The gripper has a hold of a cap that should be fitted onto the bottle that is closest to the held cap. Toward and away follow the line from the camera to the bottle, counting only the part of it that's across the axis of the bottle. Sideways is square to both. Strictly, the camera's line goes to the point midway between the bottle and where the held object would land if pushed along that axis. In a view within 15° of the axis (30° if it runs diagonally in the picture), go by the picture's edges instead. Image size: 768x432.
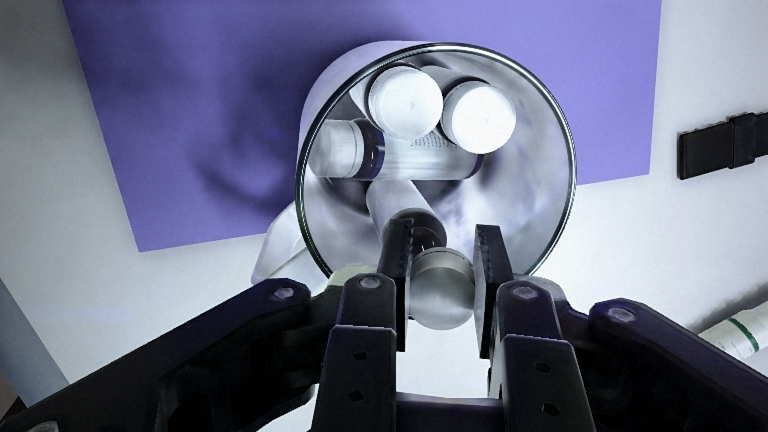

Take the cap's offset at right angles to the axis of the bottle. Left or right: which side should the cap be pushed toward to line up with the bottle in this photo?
left
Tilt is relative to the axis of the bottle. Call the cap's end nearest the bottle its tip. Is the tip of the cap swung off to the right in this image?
Yes.
